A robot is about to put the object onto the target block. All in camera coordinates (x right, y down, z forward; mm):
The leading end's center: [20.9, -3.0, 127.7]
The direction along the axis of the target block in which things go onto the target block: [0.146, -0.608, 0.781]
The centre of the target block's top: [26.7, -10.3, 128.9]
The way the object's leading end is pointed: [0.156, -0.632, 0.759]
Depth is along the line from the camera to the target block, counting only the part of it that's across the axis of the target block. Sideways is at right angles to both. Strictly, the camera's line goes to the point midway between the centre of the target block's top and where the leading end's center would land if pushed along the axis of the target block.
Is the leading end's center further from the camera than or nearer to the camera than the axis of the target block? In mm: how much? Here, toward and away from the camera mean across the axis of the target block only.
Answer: Further, 4 mm

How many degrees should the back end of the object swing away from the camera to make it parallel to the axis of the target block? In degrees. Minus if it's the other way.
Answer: -2

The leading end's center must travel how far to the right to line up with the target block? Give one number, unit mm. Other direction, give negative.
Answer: 5

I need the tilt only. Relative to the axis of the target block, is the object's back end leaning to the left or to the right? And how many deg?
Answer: Left, 1 degree
